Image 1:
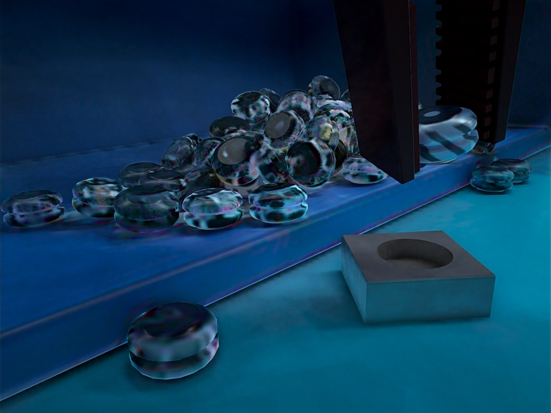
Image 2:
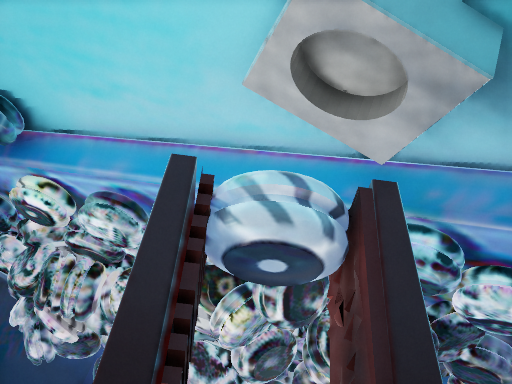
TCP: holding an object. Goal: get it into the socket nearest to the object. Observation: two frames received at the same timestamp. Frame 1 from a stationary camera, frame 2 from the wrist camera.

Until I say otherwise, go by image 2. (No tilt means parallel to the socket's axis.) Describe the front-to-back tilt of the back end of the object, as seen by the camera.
Leaning toward the camera
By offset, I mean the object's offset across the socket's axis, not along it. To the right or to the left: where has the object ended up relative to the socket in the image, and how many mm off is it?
To the left, 3.3 mm
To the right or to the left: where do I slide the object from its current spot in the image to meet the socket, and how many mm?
To the right, 3.3 mm
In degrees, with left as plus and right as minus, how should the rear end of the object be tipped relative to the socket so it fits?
+15.2°
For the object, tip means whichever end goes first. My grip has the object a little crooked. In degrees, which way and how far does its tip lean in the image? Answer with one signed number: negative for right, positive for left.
15.2°
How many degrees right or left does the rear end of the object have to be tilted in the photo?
15.2° left.
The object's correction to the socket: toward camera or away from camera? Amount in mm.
Away from camera, 2.7 mm.
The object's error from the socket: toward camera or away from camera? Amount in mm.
Toward camera, 2.7 mm.
